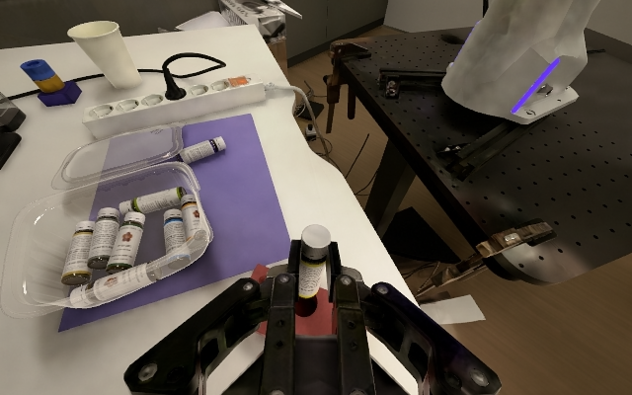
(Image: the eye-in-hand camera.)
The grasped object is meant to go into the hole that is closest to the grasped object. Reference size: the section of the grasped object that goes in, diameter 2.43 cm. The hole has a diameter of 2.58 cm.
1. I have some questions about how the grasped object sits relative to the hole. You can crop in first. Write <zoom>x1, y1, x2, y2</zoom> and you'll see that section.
<zoom>250, 220, 370, 340</zoom>
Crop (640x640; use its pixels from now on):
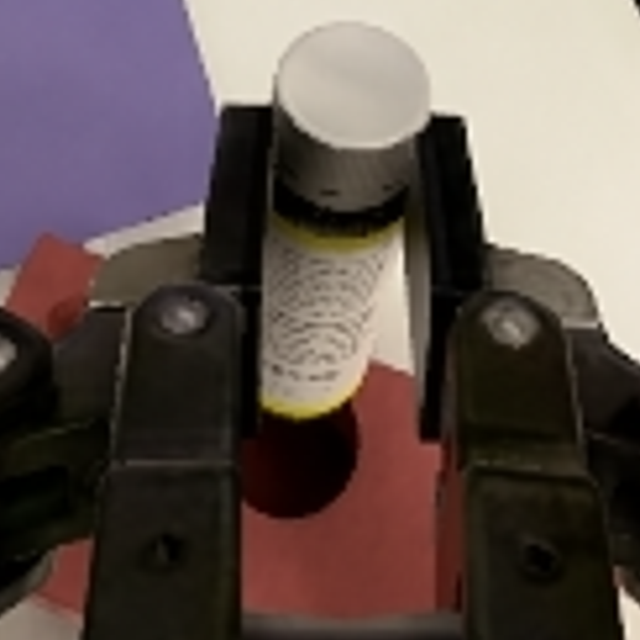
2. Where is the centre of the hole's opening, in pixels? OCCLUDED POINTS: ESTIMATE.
[290, 441]
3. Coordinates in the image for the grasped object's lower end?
[298, 355]
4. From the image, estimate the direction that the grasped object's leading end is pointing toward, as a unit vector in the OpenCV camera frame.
[-0.12, 0.72, 0.69]
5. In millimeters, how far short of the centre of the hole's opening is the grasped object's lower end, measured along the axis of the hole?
Hard to tell when looking along the axis: about 4 to 30 mm. A side view would settle it.
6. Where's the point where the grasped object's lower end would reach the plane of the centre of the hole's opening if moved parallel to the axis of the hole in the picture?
[299, 386]
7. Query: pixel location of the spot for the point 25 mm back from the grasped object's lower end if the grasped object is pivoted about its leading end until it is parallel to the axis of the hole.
[296, 309]
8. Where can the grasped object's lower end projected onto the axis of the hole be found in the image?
[288, 413]
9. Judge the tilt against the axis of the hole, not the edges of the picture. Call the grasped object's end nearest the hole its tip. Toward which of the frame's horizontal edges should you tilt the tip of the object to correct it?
Toward the top edge
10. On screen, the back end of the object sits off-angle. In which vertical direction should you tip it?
Down
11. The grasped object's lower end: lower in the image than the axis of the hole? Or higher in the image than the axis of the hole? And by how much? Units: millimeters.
higher, 9.5 mm
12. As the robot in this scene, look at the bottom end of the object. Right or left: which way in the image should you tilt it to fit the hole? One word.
right
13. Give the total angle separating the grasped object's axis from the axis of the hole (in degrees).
11°
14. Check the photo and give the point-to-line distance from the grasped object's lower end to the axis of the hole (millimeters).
9.7 mm
